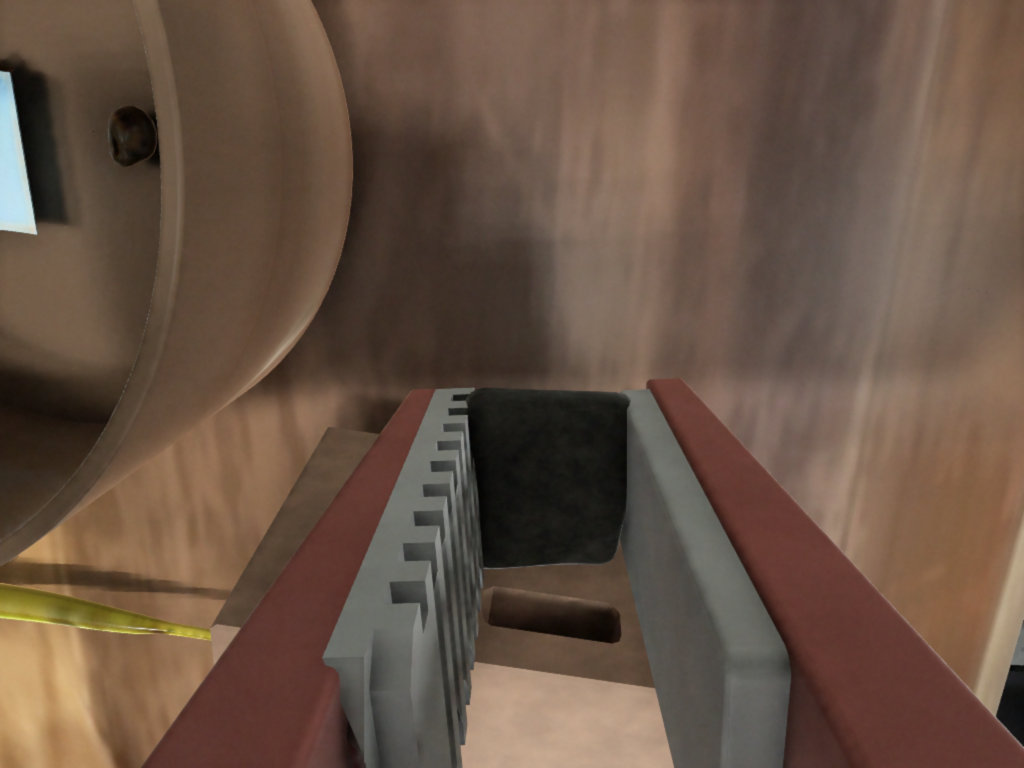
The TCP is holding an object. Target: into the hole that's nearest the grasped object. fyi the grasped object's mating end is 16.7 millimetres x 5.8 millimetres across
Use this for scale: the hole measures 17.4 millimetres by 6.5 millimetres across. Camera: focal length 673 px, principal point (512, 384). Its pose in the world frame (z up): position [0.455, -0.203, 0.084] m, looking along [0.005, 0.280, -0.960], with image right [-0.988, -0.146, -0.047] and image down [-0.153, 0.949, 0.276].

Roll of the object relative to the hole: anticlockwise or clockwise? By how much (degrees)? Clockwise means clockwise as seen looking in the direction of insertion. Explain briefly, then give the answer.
Across its leading end, its midline runs from (474, 557) to (614, 559)
Matched to the hole, that would run from (474, 554) to (614, 563)
So it's rolled about 4° anticlockwise
Final answer: 4° anticlockwise

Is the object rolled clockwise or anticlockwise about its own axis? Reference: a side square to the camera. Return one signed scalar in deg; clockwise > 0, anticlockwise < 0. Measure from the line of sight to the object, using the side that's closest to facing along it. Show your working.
Across its leading end, its midline runs from (474, 557) to (614, 559)
Square to the camera, that would run from (475, 553) to (614, 564)
So it's rolled about 5° anticlockwise
Final answer: -5

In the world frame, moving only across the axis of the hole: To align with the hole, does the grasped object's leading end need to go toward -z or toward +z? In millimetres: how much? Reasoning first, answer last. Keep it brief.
Move to the right ≈ 2.1 mm, along [-0.99, 0.03, 0.12]
Move away from the viewer ≈ 2.8 mm, along [-0.13, -0.20, -0.97]
z: 2.1 × 0.12 + 2.8 × -0.97 = -2.5 mm
Final answer: 2.5 mm -z

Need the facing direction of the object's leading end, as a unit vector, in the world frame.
[-0.11, 0.96, -0.25]

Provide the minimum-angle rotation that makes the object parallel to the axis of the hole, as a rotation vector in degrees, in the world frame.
[3, -1, -6]

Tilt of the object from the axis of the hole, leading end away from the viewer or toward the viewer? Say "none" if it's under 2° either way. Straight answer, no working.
away

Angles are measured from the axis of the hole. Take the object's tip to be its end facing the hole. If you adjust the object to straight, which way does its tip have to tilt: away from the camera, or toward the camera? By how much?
Toward the camera, 4 degrees

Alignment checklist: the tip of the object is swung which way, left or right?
right

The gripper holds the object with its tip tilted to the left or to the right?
The tip is tilted to the right.

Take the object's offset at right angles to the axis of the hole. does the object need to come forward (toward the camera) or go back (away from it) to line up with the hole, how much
back, 2.8 mm

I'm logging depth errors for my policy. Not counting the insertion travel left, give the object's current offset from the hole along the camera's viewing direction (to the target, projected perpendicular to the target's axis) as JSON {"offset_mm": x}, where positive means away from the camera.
{"offset_mm": -2.8}

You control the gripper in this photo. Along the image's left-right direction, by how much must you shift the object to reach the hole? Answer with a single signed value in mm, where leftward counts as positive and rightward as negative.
-2.1 mm
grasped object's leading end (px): (544, 558)
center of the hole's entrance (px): (551, 613)
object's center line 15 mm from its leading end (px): (551, 450)
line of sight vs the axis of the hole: 44°
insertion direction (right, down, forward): [-0.13, 0.87, 0.47]
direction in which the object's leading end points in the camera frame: [-0.02, 0.86, 0.51]

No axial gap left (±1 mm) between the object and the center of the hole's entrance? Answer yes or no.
no
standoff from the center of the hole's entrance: 10.8 mm
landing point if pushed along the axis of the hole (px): (530, 626)
